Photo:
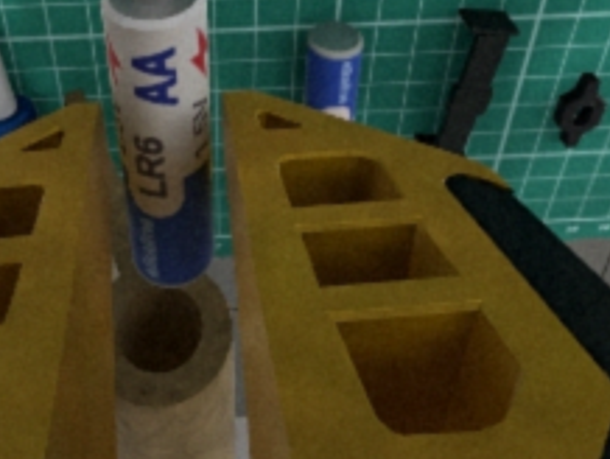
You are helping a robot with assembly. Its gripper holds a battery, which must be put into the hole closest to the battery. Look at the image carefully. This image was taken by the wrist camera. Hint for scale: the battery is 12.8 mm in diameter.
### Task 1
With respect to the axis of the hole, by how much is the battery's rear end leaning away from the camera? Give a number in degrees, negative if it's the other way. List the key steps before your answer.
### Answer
If it were straight, the battery would be seen about 34° from end-on
It's seen about 35° from end-on
Its rear end leans 35 - 34 = 1° farther from the camera, so its leading end points closer to the camera
Final answer: 1

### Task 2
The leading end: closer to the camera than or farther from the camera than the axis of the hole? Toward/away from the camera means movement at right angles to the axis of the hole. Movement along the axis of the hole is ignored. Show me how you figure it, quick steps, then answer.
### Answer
Leading end at (173,252), hole at (160,326)
Gap along the axis ≈ 23.3 mm
Pushed straight in, it lands at (181,335)
Its miss has a component of 12.4 px closer to the camera
Scale that way ≈ 5.86 px/mm
Offset = 12.4 / 5.86 = 2.1 mm
Final answer: closer
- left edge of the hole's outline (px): (117,333)
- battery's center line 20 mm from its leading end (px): (166,163)
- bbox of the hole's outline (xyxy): [117, 285, 202, 373]
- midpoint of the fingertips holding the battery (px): (164,117)
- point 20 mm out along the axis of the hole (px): (151,256)
